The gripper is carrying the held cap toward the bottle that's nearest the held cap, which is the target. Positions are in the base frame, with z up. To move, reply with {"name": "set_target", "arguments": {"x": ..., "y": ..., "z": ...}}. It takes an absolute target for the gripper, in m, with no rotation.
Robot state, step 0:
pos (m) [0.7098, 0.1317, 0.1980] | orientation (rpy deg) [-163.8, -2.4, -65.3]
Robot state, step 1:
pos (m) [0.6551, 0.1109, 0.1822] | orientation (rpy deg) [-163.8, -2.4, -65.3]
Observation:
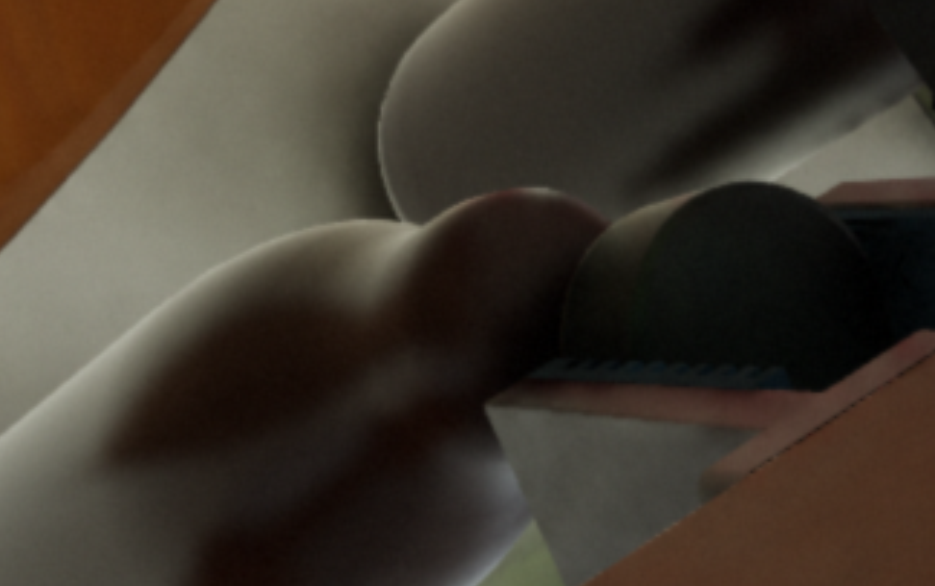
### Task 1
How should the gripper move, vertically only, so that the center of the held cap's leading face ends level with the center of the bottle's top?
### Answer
{"name": "set_target", "arguments": {"x": 0.6551, "y": 0.1109, "z": 0.1788}}
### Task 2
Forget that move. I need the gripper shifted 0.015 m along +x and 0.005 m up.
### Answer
{"name": "set_target", "arguments": {"x": 0.6701, "y": 0.1109, "z": 0.1872}}
